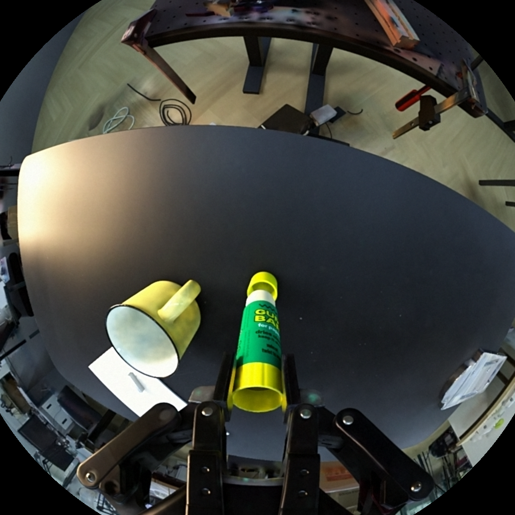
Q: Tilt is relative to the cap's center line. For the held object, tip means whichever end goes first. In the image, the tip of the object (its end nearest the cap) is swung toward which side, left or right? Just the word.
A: left
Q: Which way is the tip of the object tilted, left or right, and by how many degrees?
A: Left, 4 degrees
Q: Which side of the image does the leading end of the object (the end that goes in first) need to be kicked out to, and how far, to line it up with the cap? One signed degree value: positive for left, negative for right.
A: -4°
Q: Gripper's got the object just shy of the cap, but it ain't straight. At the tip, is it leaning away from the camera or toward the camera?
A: Toward
